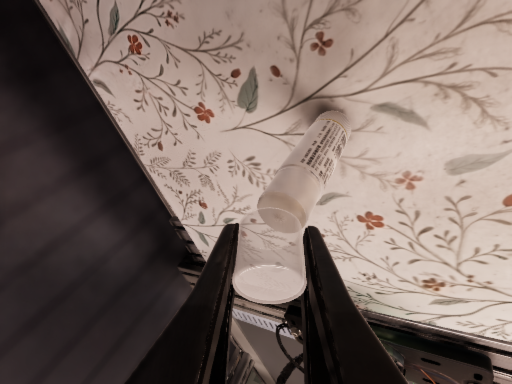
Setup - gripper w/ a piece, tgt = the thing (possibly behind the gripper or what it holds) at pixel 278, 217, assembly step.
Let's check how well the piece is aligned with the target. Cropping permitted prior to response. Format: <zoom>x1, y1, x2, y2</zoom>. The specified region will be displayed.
<zoom>190, 190, 330, 330</zoom>
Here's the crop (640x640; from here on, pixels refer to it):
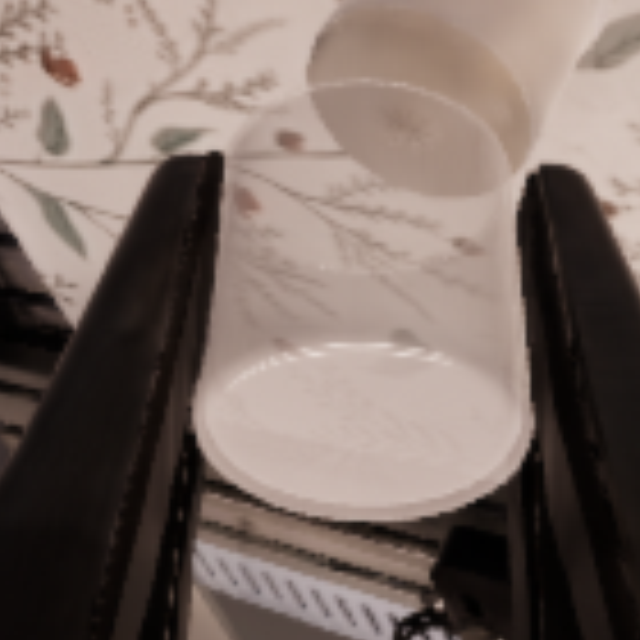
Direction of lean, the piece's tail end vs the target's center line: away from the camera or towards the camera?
towards
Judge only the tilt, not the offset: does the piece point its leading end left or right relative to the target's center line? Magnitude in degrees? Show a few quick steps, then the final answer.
Leading end at (364, 183)
20 mm back along its center line: (361, 378)
If it were straight, that would be at (258, 357)
The difference has a component of 99.1 px right
At about 13.02 px/mm, that's 99.1 / 13.02 = 7.6 mm
Its tail end leans asin(7.6 / 20) = 22° that way, so its leading end points left
Answer: 22 degrees left
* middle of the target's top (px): (402, 127)
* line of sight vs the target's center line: 49 degrees
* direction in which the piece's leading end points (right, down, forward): [0.05, -0.64, 0.77]
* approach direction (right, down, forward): [0.45, -0.58, 0.67]
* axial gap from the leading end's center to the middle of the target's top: 7.7 mm
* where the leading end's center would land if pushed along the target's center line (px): (398, 127)
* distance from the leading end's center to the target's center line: 0.4 mm
